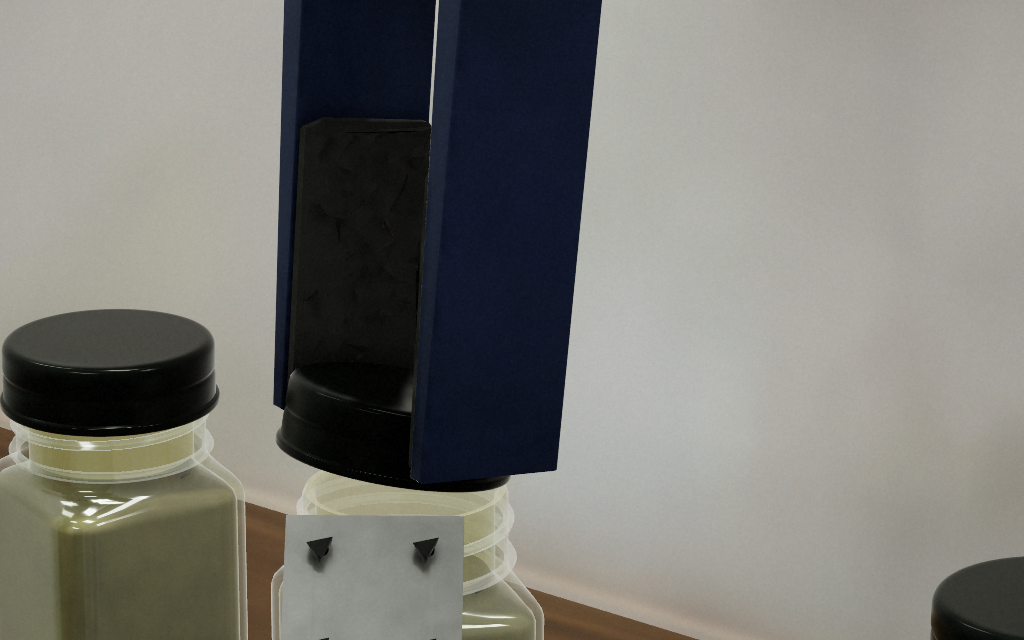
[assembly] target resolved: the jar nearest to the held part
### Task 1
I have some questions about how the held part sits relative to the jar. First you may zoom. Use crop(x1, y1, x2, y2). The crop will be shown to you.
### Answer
crop(230, 260, 610, 640)
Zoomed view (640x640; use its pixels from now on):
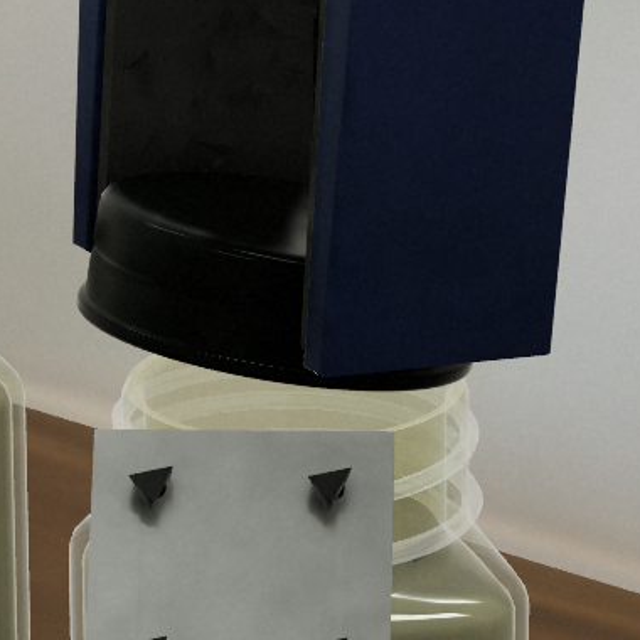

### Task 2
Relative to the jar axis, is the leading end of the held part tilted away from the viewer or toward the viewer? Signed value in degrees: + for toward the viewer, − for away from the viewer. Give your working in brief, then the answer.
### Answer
If it were straight, the held part would be seen about 70° from end-on
It's seen about 77° from end-on
Its upper end leans 77 - 70 = 7° away from the viewer, so its leading end points toward the viewer
=> 7

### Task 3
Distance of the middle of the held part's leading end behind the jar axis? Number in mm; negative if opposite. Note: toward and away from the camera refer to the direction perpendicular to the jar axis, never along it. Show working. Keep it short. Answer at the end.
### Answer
Leading end at (274, 336), jar at (295, 383)
Gap along the axis ≈ 4.3 mm
Pushed straight on, it lands at (274, 375)
Its miss has a component of 7.8 px away from the viewer
Scale that way ≈ 3.31 px/mm
Offset = 7.8 / 3.31 = 2.4 mm
=> 2.4

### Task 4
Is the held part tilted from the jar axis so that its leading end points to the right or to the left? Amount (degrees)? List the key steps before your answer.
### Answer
Leading end at (274, 336)
10 mm back along its center line: (289, 243)
If it were straight, that would be at (273, 244)
The difference has a component of 16.5 px to the right
At about 9.74 px/mm, that's 16.5 / 9.74 = 1.7 mm
Its upper end leans asin(1.7 / 10) = 10° that way, so its leading end points to the left
=> left, 10 deg

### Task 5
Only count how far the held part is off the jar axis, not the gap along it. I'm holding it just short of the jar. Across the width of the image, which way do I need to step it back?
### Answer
To the right.

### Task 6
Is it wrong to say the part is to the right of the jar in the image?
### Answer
Yes
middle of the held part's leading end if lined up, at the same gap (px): (294, 344)
